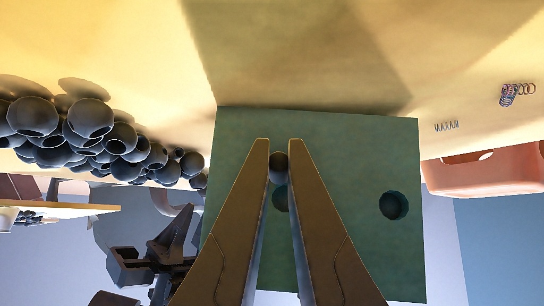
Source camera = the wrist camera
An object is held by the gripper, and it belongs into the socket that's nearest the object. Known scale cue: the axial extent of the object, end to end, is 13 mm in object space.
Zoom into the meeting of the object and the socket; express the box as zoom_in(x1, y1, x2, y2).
zoom_in(210, 140, 310, 240)
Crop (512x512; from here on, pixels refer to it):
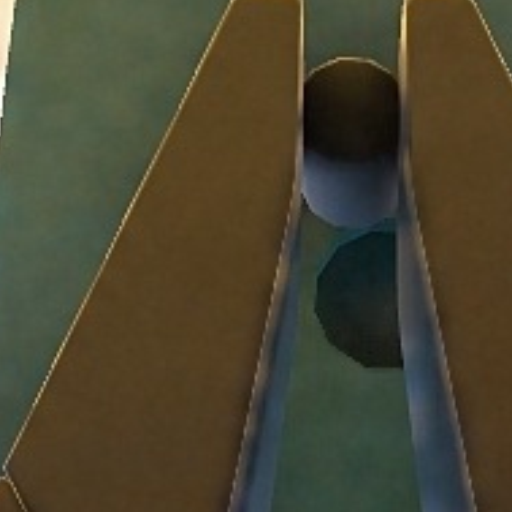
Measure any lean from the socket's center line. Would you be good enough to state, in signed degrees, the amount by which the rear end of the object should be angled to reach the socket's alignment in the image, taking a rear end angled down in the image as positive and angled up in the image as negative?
+11°
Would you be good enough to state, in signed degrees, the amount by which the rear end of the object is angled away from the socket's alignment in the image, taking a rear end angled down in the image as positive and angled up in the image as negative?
-11°
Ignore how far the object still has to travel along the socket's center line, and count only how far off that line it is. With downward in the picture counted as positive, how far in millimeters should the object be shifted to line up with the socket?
+5.4 mm
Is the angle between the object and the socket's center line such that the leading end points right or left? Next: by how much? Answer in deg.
Right, 1°
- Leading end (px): (353, 180)
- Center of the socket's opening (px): (387, 292)
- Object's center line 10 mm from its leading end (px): (351, 124)
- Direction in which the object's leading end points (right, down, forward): [0.04, 0.44, 0.90]
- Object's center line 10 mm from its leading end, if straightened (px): (353, 152)
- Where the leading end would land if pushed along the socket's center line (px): (352, 229)
